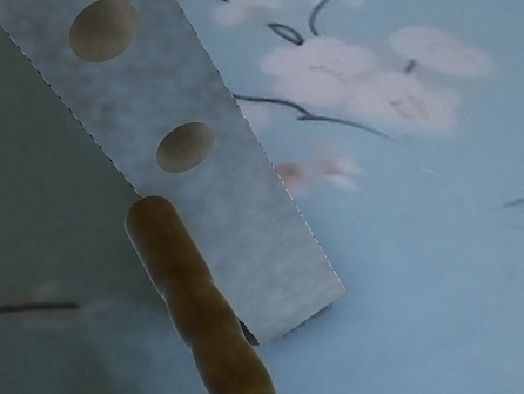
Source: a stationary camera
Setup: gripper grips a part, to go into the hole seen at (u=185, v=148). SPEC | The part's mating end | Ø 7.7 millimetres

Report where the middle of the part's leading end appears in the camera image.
(148, 215)

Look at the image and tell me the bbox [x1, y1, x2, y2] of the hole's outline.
[156, 122, 214, 172]

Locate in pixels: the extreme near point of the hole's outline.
(174, 129)

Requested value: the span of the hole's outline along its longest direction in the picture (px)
65 px

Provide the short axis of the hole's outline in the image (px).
43 px

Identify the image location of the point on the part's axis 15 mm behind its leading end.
(181, 276)

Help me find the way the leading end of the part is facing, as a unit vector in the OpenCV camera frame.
[-0.36, -0.64, 0.68]

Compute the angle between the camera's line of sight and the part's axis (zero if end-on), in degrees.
38°

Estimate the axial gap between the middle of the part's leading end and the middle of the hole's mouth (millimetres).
9 mm

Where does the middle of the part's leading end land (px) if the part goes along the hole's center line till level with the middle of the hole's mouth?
(123, 174)

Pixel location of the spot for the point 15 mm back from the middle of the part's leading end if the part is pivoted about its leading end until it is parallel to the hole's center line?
(193, 289)

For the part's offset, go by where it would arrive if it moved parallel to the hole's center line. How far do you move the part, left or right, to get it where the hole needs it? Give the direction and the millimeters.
10 mm right

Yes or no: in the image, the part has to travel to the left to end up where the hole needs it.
No

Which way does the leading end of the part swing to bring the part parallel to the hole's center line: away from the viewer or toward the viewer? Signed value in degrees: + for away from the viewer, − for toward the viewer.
-13

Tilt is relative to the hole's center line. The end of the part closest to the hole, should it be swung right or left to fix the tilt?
It should be swung left.
